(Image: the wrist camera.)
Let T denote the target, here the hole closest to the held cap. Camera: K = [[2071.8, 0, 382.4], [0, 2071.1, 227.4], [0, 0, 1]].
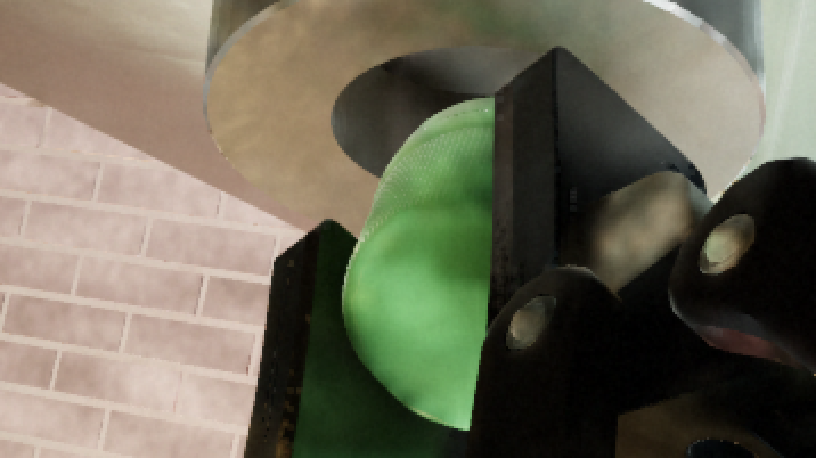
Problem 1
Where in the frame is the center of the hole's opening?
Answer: (481, 128)
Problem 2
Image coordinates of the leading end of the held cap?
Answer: (509, 209)
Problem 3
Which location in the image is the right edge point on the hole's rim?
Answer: (633, 133)
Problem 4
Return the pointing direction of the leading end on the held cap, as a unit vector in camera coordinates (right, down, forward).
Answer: [0.20, -0.47, 0.86]
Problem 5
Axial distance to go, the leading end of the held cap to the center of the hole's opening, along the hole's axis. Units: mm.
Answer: 9.1 mm
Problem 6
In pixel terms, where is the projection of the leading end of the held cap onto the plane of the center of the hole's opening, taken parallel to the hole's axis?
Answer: (512, 130)
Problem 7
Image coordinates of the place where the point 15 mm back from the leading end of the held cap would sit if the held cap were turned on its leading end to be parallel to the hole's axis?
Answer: (505, 345)
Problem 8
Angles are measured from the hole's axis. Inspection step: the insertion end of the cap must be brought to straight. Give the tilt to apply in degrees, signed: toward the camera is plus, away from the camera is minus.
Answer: 34°
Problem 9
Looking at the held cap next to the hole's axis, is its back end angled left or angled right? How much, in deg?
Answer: 8° left
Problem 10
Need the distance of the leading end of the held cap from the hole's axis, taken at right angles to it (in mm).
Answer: 3.2
